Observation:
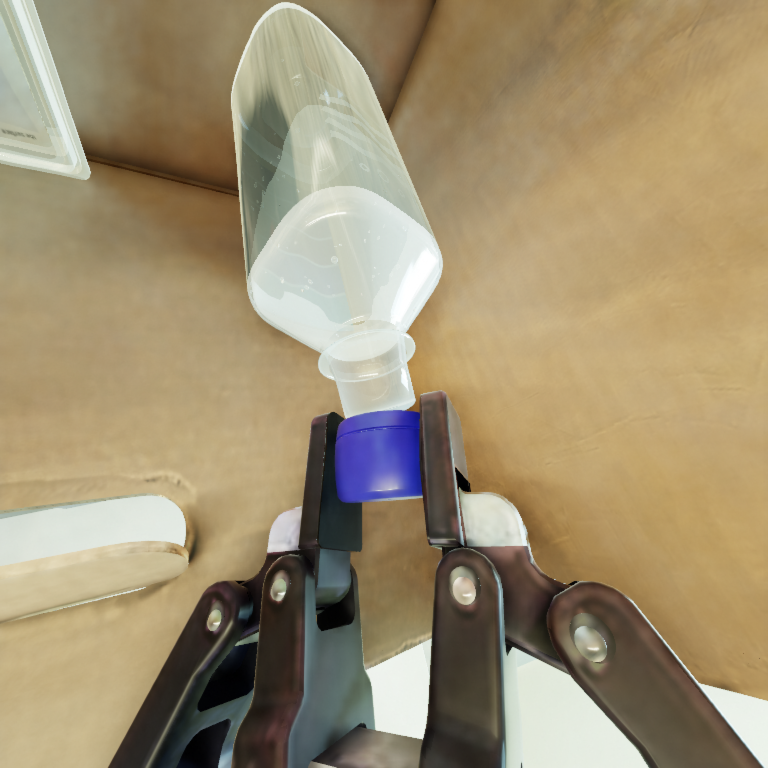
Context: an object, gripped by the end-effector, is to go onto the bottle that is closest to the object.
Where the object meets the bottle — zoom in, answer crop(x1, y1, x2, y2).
crop(320, 340, 490, 510)
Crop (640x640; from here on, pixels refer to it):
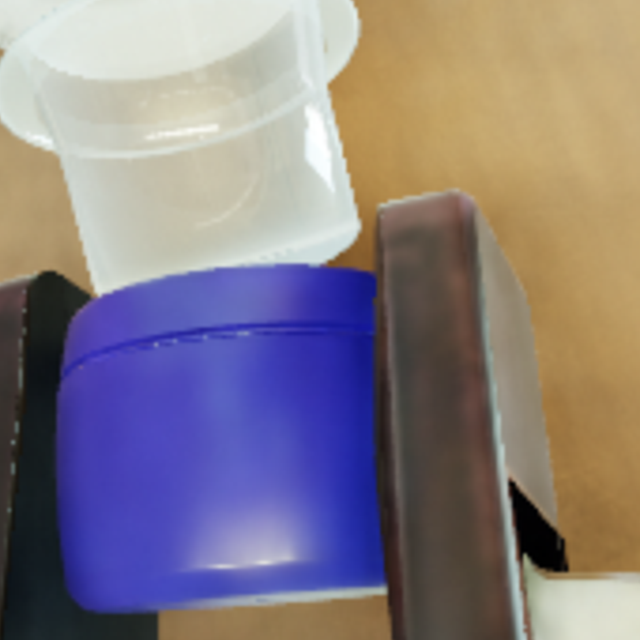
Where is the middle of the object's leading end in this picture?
(244, 314)
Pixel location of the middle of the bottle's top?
(228, 261)
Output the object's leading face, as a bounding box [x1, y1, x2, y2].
[67, 260, 421, 355]
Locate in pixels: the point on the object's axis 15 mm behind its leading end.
(258, 505)
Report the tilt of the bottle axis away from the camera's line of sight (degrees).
72.3
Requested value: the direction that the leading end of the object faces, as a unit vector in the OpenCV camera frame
[-0.07, -0.93, 0.37]
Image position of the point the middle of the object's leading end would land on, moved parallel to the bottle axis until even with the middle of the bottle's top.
(229, 254)
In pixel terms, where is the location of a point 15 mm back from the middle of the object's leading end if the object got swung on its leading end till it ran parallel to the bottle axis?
(291, 500)
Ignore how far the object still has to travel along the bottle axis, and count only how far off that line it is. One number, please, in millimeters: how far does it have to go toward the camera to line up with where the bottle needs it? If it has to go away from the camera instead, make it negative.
-1.7 mm
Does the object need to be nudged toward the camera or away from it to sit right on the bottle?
Away from it
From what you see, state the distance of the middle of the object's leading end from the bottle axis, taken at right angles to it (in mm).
1.7
